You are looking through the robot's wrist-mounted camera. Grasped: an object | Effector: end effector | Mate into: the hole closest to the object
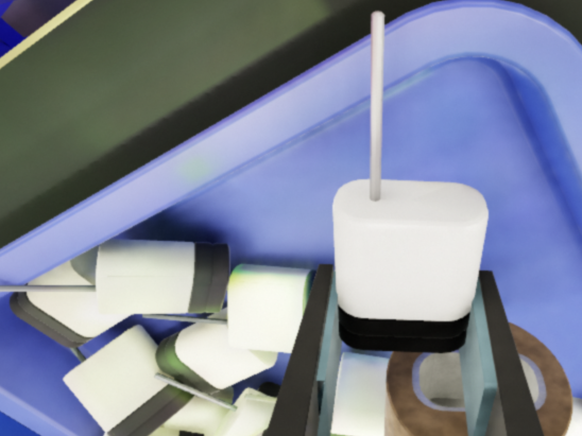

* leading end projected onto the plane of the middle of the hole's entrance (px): [399, 382]
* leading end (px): [402, 325]
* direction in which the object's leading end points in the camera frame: [-0.04, 0.82, 0.57]
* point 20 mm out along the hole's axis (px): [486, 340]
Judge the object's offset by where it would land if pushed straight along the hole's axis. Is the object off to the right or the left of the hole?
It's off to the left.
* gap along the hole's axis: 27.6 mm
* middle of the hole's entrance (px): [478, 379]
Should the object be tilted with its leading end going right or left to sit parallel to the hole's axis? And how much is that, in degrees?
0°
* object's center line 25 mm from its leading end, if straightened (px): [406, 264]
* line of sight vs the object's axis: 43°
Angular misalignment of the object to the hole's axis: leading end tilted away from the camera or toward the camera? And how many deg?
0°
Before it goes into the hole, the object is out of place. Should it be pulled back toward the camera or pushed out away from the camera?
Pushed out
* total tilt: 0°
